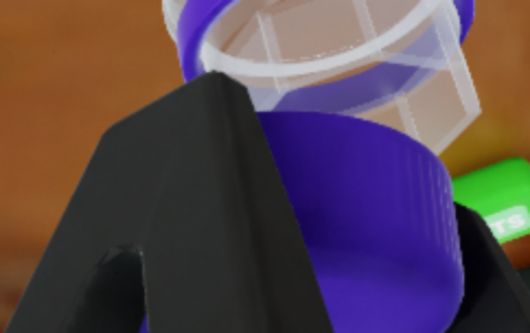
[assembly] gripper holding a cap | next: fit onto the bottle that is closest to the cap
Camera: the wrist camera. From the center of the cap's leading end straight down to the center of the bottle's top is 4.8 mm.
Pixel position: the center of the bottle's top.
(356, 130)

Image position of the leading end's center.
(286, 195)

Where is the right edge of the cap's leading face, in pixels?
(451, 181)

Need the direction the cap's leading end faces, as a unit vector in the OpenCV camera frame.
[-0.02, -0.77, 0.64]

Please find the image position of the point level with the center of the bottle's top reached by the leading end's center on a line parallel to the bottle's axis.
(275, 149)

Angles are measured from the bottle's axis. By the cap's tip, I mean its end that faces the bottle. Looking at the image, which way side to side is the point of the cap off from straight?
Right

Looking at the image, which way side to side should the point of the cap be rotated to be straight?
Left
